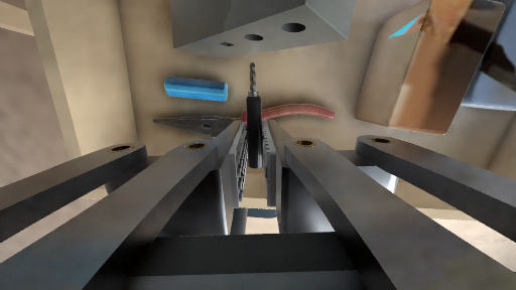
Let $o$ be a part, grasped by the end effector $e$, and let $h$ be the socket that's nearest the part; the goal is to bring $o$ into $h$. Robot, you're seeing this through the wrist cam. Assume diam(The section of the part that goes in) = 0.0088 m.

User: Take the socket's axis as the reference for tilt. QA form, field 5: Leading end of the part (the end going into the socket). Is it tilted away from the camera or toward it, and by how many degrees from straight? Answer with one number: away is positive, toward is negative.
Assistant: -4°
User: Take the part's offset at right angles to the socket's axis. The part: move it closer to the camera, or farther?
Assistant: Closer
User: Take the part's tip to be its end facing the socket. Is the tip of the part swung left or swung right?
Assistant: It's swung left.
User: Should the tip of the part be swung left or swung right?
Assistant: It should be swung right.
